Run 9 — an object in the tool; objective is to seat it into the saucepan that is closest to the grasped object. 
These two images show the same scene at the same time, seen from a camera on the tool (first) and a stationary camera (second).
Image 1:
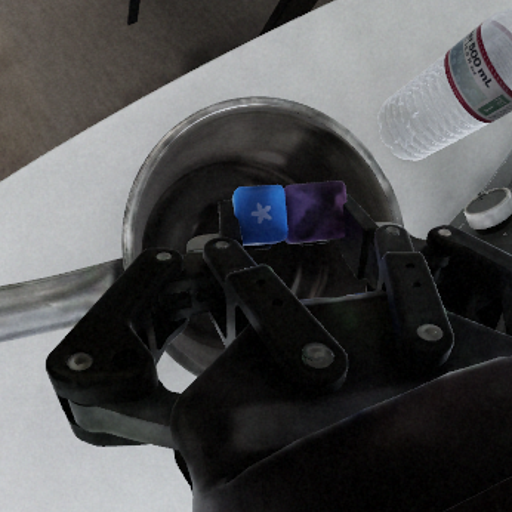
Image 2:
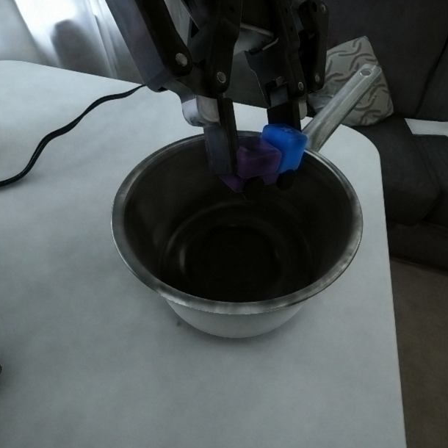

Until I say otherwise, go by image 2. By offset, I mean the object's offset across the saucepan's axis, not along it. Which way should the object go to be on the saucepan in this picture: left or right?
left

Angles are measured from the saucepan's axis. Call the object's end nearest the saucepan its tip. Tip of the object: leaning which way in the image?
Left

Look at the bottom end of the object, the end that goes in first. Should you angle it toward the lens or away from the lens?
away

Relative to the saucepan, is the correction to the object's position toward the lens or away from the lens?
Away from the lens
